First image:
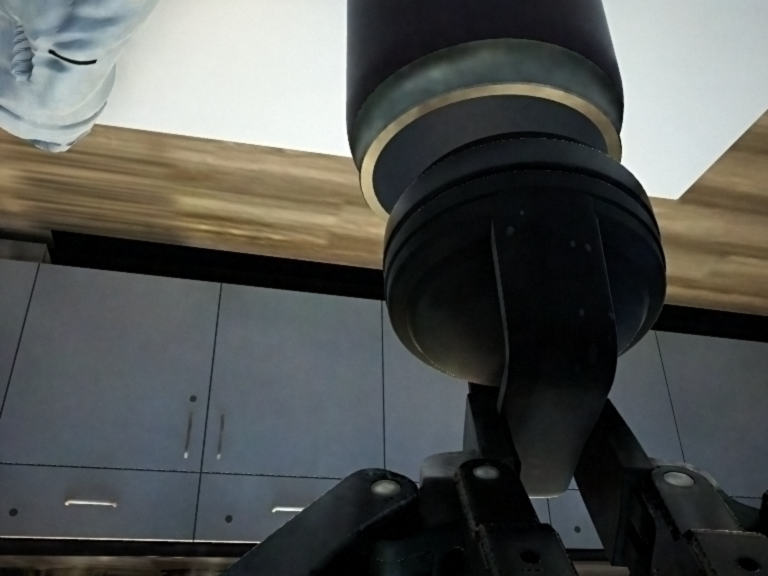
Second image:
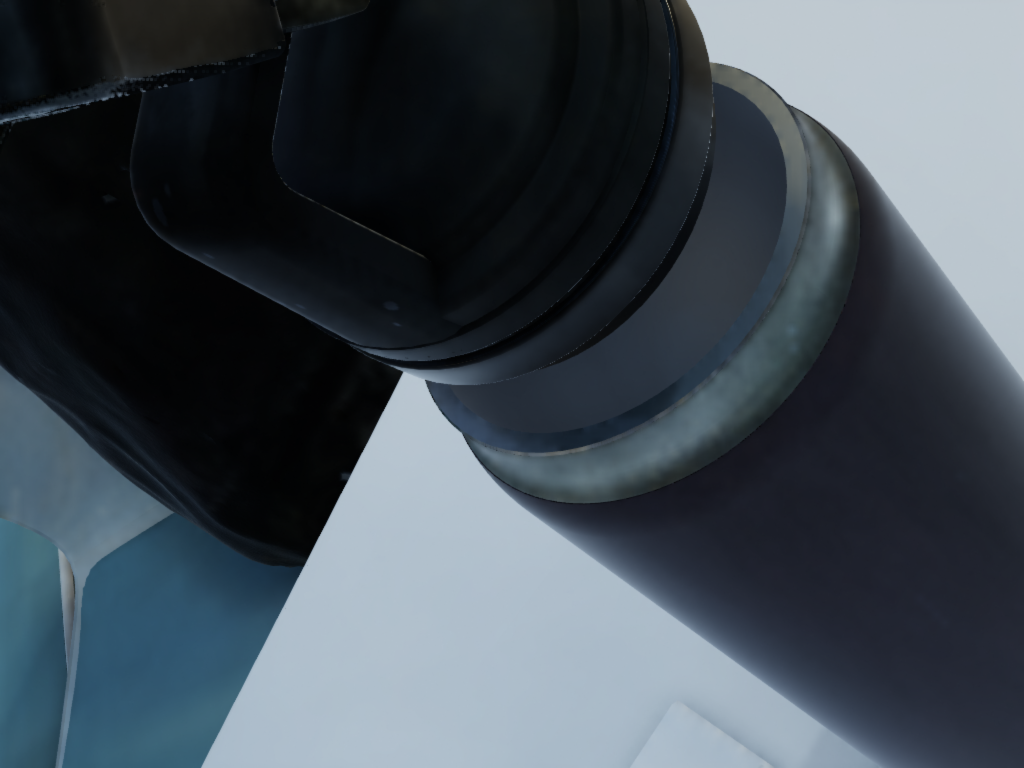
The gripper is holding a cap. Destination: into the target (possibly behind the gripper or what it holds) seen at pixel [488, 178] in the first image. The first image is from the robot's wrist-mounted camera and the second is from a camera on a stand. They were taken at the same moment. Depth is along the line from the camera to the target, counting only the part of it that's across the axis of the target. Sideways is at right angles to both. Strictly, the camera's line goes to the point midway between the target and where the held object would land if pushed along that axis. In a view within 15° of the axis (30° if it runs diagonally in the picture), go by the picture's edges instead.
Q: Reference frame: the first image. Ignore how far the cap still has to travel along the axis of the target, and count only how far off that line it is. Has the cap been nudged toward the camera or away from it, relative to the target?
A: Away from it
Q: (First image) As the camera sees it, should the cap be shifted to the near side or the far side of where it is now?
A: the near side
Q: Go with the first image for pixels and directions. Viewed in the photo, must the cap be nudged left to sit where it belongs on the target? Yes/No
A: Yes
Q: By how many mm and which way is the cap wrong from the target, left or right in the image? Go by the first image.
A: 6 mm right
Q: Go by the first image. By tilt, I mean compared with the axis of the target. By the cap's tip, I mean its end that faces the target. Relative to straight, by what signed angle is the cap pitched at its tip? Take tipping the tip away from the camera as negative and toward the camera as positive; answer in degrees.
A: -13°
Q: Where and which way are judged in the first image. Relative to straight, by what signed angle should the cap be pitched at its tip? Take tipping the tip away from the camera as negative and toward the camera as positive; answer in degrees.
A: +13°
